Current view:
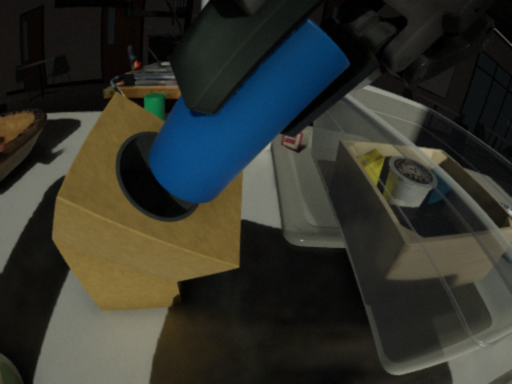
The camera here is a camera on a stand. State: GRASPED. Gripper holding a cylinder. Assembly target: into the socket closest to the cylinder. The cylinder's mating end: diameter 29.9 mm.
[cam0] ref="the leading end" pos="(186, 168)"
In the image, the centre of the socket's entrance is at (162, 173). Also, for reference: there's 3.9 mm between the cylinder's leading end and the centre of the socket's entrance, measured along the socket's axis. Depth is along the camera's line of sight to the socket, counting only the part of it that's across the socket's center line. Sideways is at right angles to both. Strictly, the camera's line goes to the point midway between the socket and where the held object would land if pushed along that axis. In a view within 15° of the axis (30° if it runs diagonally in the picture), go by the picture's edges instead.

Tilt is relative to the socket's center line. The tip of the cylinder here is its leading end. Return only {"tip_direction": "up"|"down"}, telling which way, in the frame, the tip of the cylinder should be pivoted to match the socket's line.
{"tip_direction": "up"}

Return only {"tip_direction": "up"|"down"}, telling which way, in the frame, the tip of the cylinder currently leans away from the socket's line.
{"tip_direction": "down"}

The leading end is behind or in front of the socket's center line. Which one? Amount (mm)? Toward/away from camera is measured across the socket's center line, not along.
behind, 6.7 mm

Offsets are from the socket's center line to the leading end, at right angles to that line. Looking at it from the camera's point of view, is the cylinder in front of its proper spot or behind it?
behind

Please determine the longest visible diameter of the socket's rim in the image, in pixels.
91 px

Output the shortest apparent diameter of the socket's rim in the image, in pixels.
70 px

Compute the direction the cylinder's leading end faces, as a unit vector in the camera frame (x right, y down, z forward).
[-0.63, 0.55, 0.55]

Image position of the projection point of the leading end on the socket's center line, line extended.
(167, 168)

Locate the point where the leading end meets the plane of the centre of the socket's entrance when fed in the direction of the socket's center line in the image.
(180, 173)
